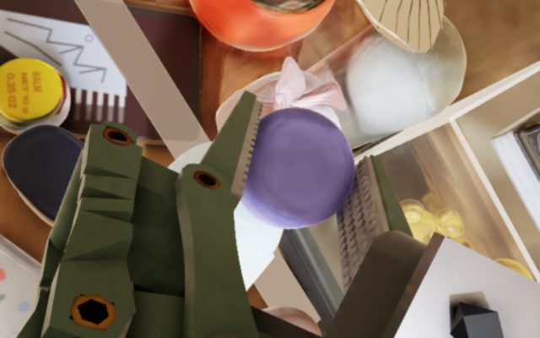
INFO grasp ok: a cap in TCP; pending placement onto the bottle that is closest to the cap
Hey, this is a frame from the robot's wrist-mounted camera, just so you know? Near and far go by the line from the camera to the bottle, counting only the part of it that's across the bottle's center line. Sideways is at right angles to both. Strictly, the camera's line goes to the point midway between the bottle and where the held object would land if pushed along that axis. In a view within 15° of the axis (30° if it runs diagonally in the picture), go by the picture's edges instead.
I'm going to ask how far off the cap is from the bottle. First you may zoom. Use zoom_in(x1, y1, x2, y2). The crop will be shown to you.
zoom_in(160, 90, 360, 290)
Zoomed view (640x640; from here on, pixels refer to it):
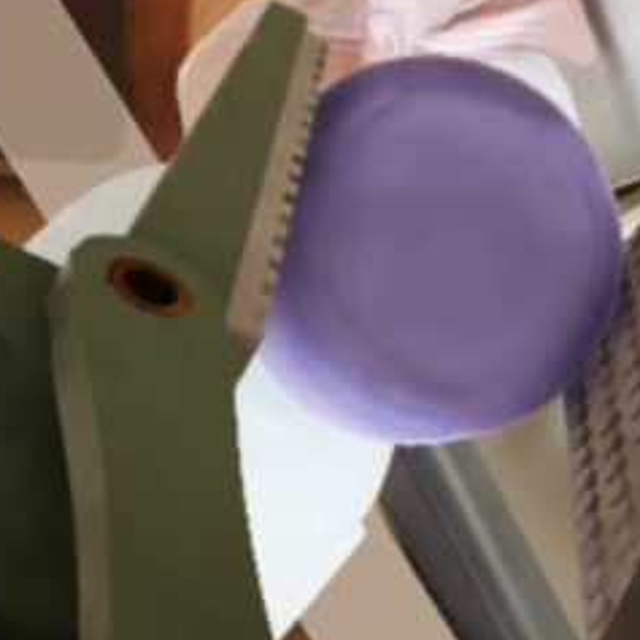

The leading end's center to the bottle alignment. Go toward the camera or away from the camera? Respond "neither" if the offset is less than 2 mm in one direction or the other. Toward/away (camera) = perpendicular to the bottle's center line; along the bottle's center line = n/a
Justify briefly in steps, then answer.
Leading end at (408, 261), bottle at (297, 321)
Gap along the axis ≈ 28.8 mm
Pushed straight on, it lands at (324, 309)
Its miss has a component of 30.4 px away from the camera
Scale that way ≈ 7.09 px/mm
Offset = 30.4 / 7.09 = 4.3 mm
So: Toward

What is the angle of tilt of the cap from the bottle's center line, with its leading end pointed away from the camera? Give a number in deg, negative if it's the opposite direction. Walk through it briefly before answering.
Leading end at (408, 261)
10 mm back along its center line: (434, 246)
If it were straight, that would be at (443, 241)
The difference has a component of 9.5 px toward the camera
At about 8.1 px/mm, that's 9.5 / 8.1 = 1.2 mm
Its rear end leans asin(1.2 / 10) = 7° that way, so its leading end points away from the camera
So: 7

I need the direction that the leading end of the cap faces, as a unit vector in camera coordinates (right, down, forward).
[-0.25, 0.17, 0.95]
